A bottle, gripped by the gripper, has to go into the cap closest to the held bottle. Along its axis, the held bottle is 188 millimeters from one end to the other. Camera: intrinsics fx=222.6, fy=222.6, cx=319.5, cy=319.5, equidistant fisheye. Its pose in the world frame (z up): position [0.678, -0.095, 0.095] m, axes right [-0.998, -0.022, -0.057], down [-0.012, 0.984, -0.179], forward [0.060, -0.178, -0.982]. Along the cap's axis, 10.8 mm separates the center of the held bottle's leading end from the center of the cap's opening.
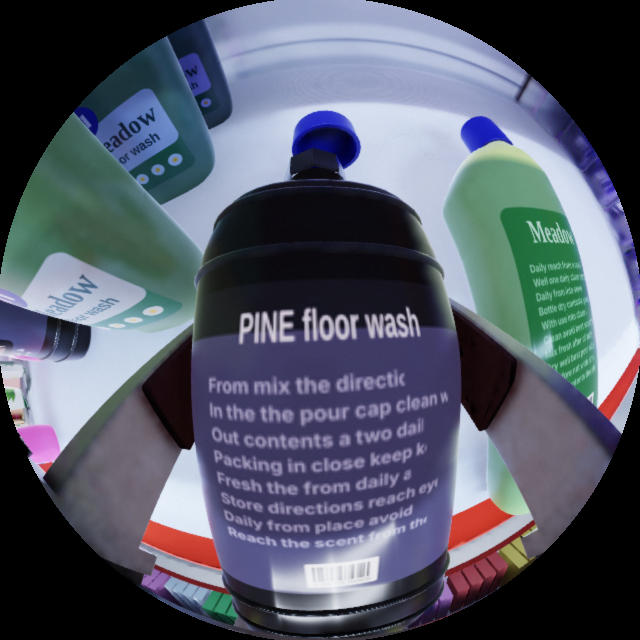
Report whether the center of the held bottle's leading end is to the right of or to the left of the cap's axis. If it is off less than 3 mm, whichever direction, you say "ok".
Left
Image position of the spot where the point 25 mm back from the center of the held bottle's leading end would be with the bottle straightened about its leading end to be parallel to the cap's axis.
[317, 213]
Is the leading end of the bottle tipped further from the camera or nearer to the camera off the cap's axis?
Further
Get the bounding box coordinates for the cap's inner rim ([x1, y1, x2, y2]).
[296, 127, 356, 171]
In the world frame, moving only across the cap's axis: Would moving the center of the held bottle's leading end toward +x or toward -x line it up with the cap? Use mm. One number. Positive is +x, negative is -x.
-6.5
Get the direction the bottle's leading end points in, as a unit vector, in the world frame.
[0.08, -0.99, -0.13]
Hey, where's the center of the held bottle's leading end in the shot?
[314, 172]
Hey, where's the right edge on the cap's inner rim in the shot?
[356, 149]
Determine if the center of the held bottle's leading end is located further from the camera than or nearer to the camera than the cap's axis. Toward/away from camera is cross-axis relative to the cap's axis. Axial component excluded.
Further
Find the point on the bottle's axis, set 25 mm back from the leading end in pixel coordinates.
[316, 206]
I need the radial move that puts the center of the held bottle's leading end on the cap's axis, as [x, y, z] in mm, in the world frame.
[-6.5, -0.4, 4.3]
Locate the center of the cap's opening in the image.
[326, 150]
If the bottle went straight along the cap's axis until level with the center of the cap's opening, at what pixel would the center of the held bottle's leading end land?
[313, 158]
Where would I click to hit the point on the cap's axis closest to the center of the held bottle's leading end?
[328, 164]
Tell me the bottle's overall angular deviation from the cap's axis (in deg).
9
